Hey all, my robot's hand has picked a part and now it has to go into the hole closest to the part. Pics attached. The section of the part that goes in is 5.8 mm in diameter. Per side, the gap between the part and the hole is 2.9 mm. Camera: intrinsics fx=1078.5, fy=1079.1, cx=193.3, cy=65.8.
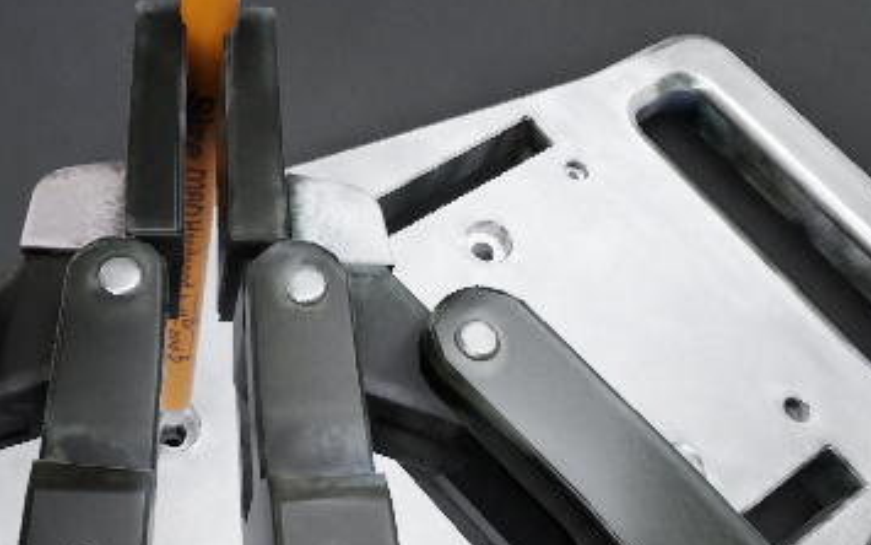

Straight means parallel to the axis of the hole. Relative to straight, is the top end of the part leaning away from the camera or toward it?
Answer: It leans 5 degrees away from the camera.

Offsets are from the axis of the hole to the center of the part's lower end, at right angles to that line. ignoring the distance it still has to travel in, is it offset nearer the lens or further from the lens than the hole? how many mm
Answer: nearer the lens, 5 mm

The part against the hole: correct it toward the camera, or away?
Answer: away
